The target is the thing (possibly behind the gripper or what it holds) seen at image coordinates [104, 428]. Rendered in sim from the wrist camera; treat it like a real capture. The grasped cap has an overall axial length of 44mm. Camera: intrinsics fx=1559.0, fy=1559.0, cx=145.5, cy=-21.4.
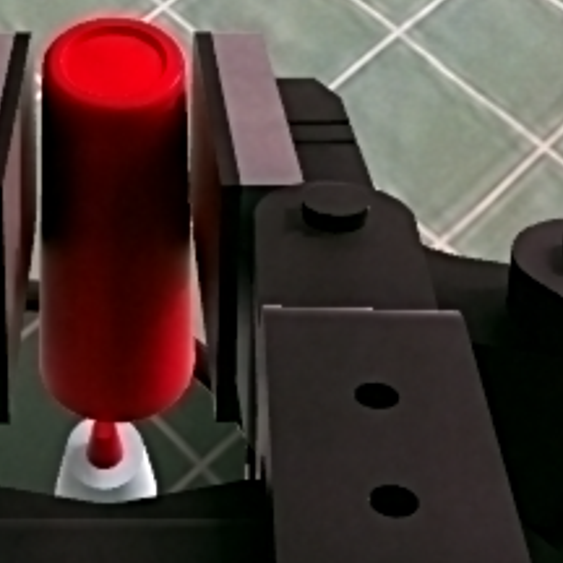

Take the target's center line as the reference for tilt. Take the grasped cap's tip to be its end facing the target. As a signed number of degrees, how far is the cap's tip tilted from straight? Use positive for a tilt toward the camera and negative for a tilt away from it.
+11.0°
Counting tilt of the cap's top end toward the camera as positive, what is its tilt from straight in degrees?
-11.0°
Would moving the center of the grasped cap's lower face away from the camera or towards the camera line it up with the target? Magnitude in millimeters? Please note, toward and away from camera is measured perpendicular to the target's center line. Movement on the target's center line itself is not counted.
4 mm away
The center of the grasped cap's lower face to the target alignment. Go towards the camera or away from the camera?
Away
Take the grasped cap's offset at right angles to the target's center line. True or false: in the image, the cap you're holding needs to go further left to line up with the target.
True
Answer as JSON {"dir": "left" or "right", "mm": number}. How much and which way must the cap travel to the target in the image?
{"dir": "left", "mm": 2}
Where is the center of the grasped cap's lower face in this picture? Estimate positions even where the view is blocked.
(116, 358)
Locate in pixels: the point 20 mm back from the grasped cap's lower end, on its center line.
(115, 236)
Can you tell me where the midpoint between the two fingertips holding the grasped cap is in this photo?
(113, 148)
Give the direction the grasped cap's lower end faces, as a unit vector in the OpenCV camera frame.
[-0.01, 0.78, 0.63]
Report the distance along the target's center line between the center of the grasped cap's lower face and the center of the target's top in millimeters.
27 mm
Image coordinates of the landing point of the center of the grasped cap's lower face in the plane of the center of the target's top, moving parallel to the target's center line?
(118, 458)
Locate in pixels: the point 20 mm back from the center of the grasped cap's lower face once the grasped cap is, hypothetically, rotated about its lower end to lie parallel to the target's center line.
(115, 267)
